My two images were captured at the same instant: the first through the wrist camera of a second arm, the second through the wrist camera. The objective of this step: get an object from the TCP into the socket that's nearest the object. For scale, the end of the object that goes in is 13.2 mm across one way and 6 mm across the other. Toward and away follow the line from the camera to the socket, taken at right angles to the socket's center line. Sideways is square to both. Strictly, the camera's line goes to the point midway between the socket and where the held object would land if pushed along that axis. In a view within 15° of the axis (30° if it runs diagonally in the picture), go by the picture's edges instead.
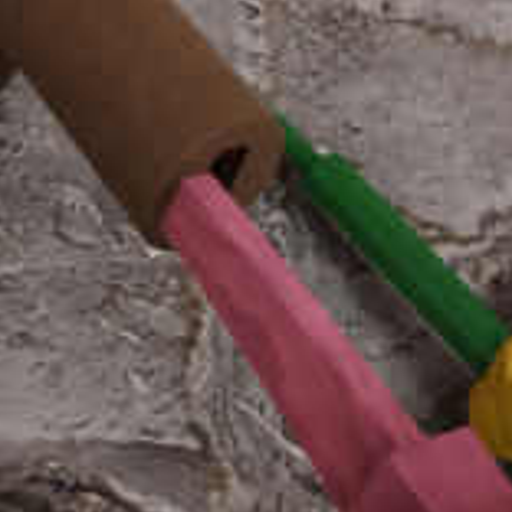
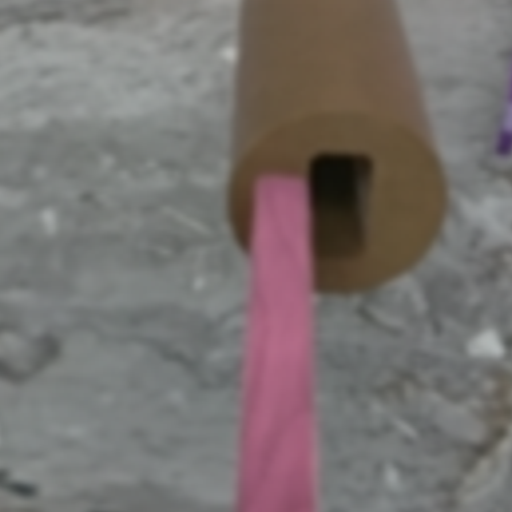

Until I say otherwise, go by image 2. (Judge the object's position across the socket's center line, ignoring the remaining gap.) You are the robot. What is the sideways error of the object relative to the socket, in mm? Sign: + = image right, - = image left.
-7 mm
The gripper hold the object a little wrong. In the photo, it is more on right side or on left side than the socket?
Left side
